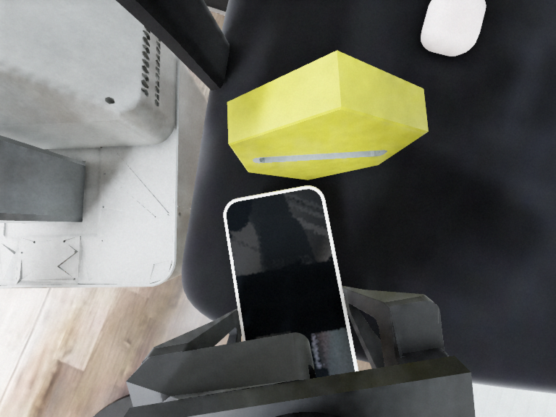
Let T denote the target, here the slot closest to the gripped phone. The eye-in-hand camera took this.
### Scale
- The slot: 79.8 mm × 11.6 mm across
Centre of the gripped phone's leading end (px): [271, 192]
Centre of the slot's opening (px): [318, 157]
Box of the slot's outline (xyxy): [259, 150, 380, 162]
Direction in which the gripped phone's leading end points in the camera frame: [-0.17, -0.98, 0.08]
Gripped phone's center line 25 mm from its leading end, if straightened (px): [272, 224]
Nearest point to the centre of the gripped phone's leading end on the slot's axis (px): [320, 183]
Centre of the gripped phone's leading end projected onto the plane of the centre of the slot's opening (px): [270, 169]
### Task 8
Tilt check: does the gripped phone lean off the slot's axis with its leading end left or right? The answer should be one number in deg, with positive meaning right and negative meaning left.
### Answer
-7
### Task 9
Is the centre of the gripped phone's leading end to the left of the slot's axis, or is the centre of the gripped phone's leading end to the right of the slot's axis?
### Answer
Left
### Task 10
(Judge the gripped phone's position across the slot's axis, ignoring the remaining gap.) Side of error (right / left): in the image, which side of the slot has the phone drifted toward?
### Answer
Left
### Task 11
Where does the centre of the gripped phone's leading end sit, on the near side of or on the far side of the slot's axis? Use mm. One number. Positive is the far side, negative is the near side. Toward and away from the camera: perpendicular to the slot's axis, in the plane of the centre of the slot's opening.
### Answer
23.0
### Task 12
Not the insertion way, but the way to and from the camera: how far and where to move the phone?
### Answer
23.0 mm closer to the camera
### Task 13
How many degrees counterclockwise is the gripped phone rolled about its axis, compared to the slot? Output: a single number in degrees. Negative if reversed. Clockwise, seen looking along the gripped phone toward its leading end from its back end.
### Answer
1
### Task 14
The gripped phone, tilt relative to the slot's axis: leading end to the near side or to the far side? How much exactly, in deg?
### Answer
1° to the near side
